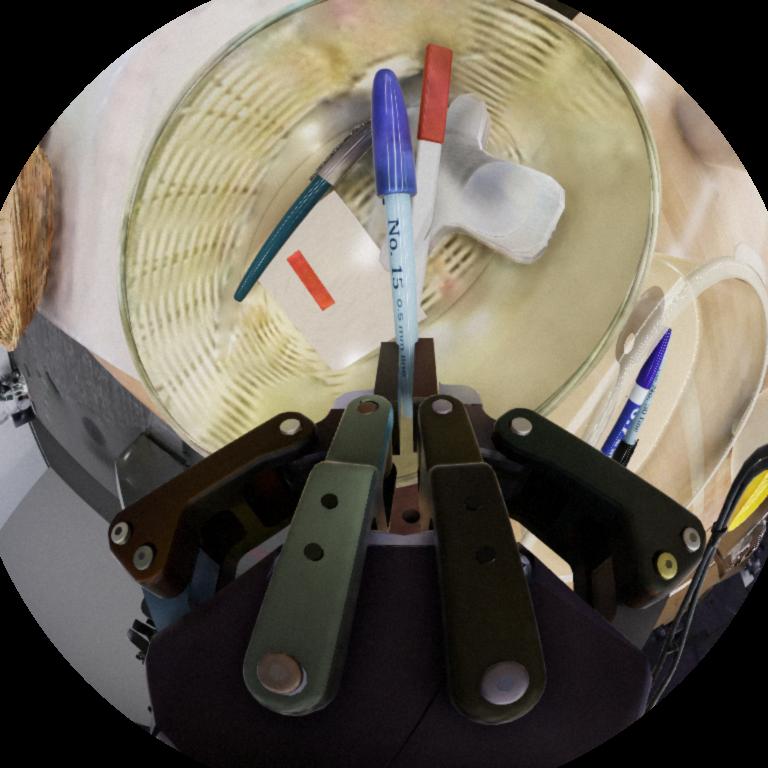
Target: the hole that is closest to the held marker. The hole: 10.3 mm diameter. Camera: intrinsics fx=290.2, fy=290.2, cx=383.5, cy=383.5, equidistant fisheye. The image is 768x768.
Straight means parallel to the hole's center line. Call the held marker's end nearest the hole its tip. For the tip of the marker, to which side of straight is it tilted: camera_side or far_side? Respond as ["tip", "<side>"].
["tip", "camera_side"]
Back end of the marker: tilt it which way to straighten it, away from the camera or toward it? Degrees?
Toward the camera, 4°
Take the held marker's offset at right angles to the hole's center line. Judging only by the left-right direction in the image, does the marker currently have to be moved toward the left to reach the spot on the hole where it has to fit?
No
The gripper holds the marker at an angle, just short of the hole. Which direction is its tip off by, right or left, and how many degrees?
Right, 5 degrees
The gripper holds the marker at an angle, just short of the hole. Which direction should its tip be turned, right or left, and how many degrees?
Left, 5 degrees
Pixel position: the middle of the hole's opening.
[411, 516]
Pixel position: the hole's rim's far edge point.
[411, 509]
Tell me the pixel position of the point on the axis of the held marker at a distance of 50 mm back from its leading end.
[404, 292]
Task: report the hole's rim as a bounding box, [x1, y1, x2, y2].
[402, 509, 420, 523]
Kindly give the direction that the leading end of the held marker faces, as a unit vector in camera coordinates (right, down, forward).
[0.07, 0.90, 0.44]
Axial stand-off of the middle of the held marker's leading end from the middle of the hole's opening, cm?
7.20 cm
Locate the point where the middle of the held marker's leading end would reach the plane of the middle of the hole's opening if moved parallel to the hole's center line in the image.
[402, 514]
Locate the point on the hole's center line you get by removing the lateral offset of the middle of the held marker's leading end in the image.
[422, 417]
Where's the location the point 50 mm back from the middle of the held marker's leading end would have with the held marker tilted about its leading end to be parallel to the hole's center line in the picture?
[416, 294]
